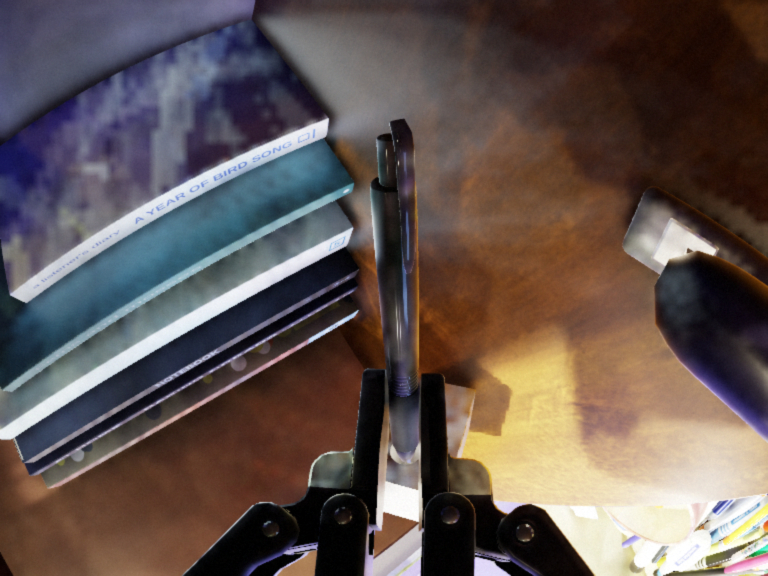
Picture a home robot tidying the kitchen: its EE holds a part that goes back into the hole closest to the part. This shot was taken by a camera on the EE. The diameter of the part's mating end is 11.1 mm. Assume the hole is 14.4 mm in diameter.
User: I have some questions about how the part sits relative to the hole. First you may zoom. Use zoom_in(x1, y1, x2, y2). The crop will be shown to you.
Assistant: zoom_in(360, 400, 470, 510)
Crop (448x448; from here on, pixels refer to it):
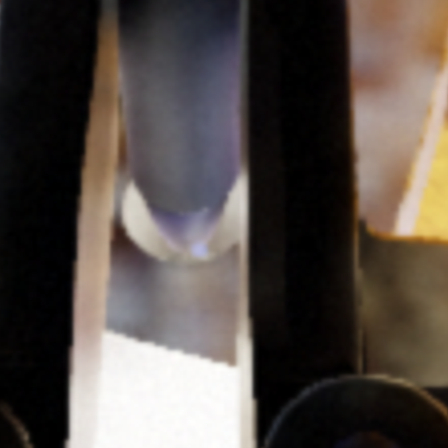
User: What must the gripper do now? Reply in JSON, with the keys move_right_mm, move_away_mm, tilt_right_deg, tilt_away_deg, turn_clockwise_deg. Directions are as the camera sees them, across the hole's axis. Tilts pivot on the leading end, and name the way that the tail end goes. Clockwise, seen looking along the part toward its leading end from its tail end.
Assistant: {"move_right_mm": 0.0, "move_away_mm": 6.4, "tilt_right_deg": 0, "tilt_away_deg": 5, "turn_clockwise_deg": 0}
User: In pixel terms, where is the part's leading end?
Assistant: (188, 254)
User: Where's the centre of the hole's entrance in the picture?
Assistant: (186, 208)
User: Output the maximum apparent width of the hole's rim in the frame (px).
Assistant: 128 px
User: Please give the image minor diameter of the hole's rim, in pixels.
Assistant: 106 px
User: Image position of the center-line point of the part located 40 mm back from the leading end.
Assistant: (180, 71)
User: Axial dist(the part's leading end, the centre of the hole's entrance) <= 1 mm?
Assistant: yes
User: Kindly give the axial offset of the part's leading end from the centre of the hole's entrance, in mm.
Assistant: 0.6 mm
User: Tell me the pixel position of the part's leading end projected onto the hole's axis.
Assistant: (186, 205)
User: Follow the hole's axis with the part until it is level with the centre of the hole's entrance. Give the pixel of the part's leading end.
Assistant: (188, 256)
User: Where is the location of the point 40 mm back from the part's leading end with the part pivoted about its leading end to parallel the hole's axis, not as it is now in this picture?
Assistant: (181, 42)
